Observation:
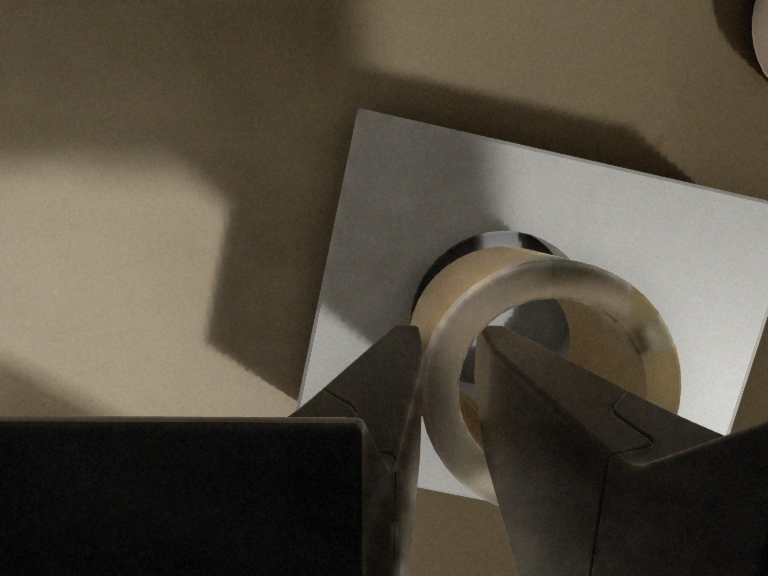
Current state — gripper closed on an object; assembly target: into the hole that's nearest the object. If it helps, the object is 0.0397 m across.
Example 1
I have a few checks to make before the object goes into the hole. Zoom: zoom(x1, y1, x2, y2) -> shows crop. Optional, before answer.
zoom(270, 130, 670, 530)
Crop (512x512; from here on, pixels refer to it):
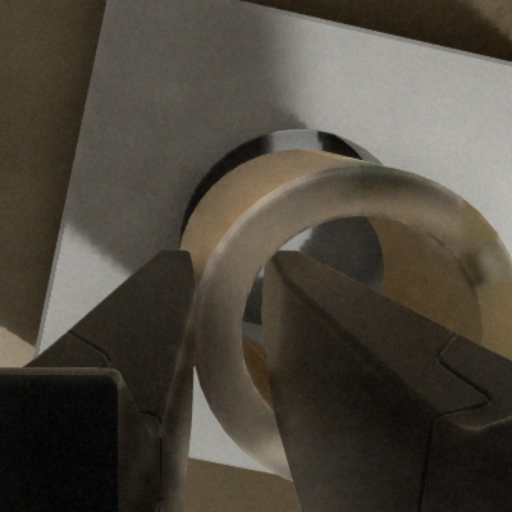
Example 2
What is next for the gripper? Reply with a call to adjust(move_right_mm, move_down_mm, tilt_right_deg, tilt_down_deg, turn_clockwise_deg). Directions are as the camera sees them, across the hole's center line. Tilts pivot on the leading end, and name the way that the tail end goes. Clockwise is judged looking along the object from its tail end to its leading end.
adjust(1.7, -1.5, 1, 4, 0)
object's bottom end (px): (298, 270)
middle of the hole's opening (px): (296, 245)
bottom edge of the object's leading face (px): (296, 387)
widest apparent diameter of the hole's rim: 235 px
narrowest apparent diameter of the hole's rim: 224 px
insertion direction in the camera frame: [-0.02, -0.17, 0.98]
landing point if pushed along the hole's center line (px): (286, 253)
